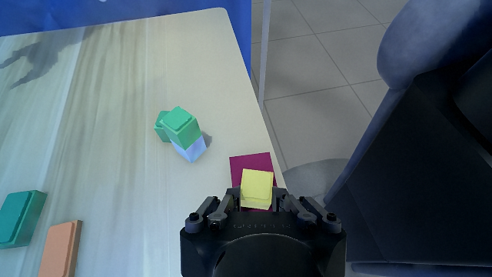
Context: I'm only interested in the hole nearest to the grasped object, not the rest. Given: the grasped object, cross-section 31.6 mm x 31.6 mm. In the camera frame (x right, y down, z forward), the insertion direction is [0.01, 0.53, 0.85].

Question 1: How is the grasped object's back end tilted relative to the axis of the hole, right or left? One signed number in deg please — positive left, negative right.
-1

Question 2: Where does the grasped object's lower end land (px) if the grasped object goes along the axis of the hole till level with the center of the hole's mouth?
(255, 194)

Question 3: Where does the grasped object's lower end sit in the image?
(255, 194)

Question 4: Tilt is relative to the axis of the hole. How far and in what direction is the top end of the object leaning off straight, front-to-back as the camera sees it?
5° toward the camera

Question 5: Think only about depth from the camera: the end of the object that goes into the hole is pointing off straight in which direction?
Away from the camera

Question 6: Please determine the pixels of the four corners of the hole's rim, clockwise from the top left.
(239, 183), (266, 179), (271, 207), (242, 211)

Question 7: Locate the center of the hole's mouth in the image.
(254, 194)

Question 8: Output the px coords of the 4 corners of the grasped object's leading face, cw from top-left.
(243, 179), (270, 182), (268, 209), (240, 206)

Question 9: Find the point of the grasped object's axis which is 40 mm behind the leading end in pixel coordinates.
(256, 185)

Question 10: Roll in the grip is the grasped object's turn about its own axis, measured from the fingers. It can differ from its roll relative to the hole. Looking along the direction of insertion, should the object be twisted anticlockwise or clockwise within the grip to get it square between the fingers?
anticlockwise

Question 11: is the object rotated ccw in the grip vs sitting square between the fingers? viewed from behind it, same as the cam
no

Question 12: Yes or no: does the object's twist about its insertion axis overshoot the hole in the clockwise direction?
Yes
